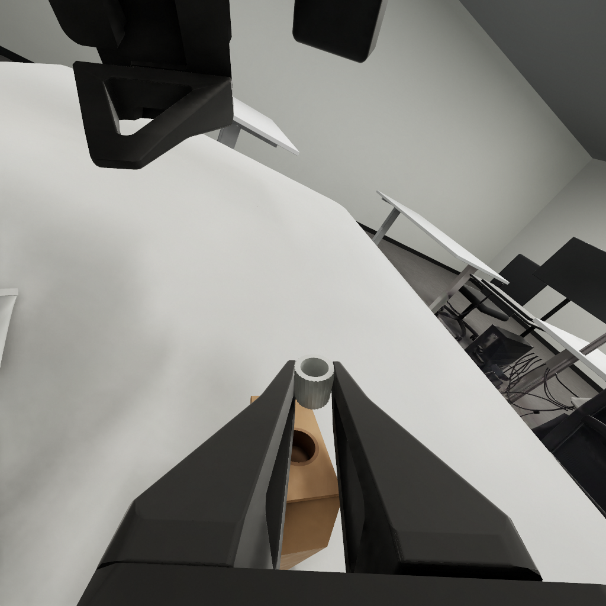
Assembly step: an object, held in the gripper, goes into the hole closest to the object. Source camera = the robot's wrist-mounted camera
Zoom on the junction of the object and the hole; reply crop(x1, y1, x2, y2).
crop(220, 310, 380, 470)
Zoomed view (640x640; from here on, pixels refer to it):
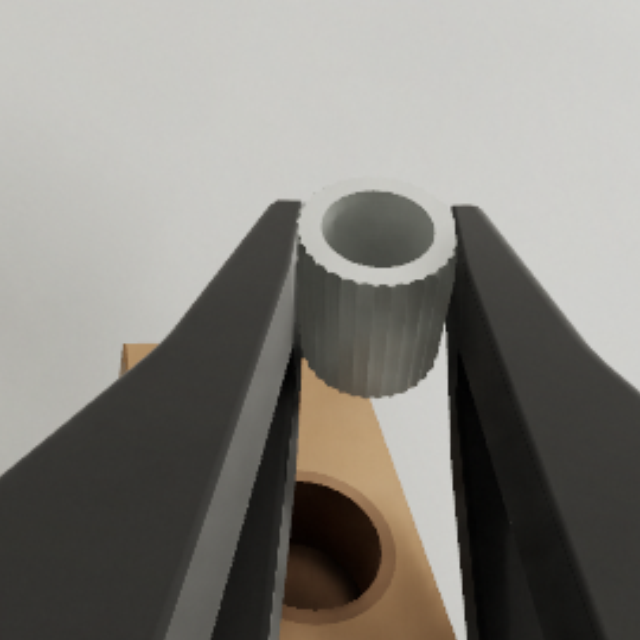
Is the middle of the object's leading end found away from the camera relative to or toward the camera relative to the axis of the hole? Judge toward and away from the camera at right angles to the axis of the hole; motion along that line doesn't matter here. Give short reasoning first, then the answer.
Leading end at (368, 347), hole at (306, 541)
Gap along the axis ≈ 23.9 mm
Pushed straight in, it lands at (330, 521)
Its miss has a component of 25.9 px away from the camera
Scale that way ≈ 7.44 px/mm
Offset = 25.9 / 7.44 = 3.5 mm
Final answer: Away
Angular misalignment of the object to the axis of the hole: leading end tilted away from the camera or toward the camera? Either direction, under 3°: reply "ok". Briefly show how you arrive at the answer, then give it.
Leading end at (368, 347)
10 mm back along its center line: (374, 274)
If it were straight, that would be at (385, 267)
The difference has a component of 8.8 px toward the camera
At about 5.9 px/mm, that's 8.8 / 5.9 = 1.5 mm
Its back end leans asin(1.5 / 10) = 9° that way, so its leading end points away from the camera
Final answer: Away
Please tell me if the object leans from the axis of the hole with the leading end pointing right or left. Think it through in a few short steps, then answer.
Leading end at (368, 347)
10 mm back along its center line: (374, 274)
If it were straight, that would be at (385, 267)
The difference has a component of 9.8 px left
At about 10.09 px/mm, that's 9.8 / 10.09 = 1.0 mm
Its back end leans asin(1.0 / 10) = 6° that way, so its leading end points right
Final answer: Right
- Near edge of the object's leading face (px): (358, 403)
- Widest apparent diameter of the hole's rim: 153 px
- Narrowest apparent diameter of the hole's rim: 125 px
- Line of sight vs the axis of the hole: 43°
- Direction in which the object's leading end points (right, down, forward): [-0.04, 0.88, 0.47]
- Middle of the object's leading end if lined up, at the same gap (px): (343, 364)
